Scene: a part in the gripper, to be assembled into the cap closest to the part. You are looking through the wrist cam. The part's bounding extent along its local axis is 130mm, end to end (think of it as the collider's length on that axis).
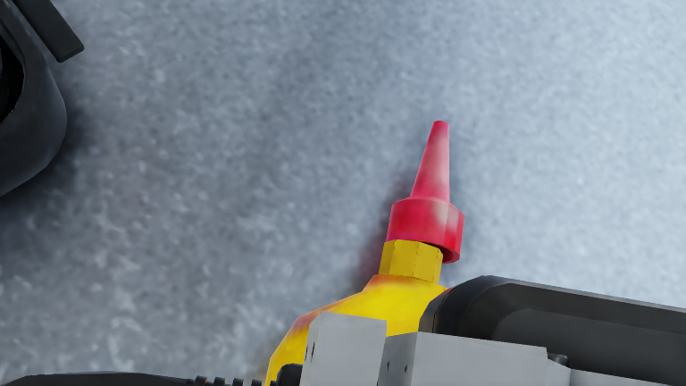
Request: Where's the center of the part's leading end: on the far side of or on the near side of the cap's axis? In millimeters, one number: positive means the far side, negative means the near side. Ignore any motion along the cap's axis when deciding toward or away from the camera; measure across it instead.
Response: -6.0

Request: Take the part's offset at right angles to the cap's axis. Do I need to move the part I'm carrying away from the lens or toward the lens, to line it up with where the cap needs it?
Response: I need to move it away from the lens.

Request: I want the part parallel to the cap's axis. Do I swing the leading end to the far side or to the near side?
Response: Far side

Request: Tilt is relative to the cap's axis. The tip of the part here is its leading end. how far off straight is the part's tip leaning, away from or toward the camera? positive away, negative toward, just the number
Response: -3°

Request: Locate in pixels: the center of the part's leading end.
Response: [413, 248]

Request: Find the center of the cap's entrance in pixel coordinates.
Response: [422, 251]

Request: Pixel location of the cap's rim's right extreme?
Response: [454, 257]

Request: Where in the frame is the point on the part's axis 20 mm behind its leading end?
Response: [400, 325]

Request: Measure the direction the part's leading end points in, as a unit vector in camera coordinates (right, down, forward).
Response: [0.19, -0.93, 0.31]

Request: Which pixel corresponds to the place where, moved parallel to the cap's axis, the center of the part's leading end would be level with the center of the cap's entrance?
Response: [414, 242]
